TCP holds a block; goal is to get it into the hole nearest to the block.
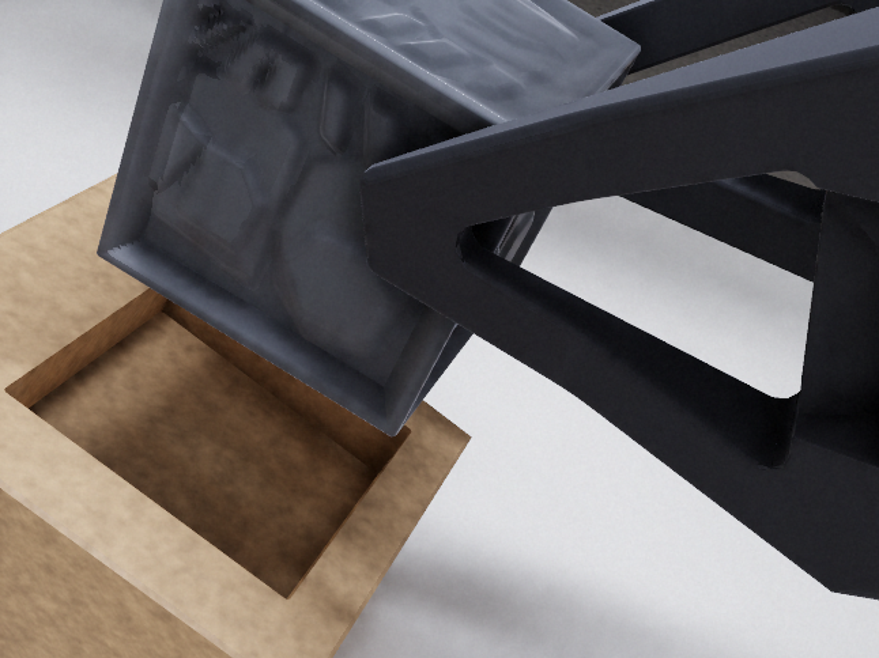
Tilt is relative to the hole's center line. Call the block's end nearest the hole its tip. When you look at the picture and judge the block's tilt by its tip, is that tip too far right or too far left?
The tip is too far right.
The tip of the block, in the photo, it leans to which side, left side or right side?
right
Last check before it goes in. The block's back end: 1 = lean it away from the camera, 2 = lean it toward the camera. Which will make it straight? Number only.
1
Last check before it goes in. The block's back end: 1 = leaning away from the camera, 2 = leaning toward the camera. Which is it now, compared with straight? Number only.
2
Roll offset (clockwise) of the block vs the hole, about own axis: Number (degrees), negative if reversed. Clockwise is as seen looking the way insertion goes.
1
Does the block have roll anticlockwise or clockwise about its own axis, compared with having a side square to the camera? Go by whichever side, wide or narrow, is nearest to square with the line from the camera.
Clockwise
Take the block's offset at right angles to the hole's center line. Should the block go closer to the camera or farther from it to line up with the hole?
Closer
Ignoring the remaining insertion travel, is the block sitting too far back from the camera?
Yes.
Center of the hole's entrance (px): (233, 412)
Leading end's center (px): (323, 275)
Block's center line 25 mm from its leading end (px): (373, 156)
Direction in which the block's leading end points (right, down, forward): [-0.42, 0.69, 0.59]
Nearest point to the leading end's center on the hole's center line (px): (318, 282)
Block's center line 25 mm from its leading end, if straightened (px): (394, 165)
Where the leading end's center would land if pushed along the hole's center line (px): (238, 405)
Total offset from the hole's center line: 0.0027 m
